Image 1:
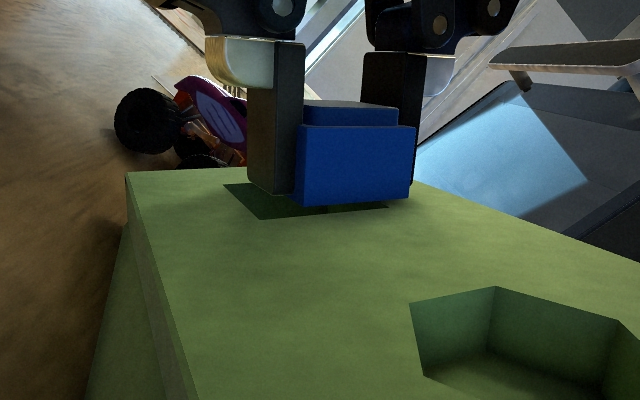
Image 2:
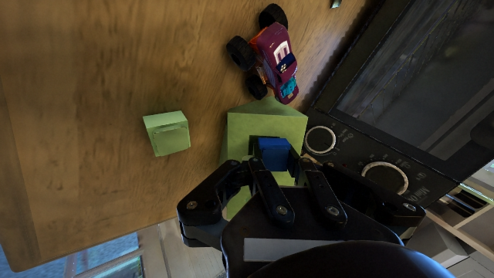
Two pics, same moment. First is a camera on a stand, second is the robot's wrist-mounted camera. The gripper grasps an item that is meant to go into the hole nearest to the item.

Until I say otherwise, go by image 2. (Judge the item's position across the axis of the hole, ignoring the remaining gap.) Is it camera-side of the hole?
No.
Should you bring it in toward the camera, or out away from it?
In toward the camera
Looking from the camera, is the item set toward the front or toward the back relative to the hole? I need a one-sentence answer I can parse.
It is set toward the back.
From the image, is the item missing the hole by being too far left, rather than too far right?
No
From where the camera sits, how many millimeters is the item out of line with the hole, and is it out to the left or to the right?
8.6 mm, to the right
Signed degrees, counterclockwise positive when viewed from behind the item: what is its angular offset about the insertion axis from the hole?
+2.1
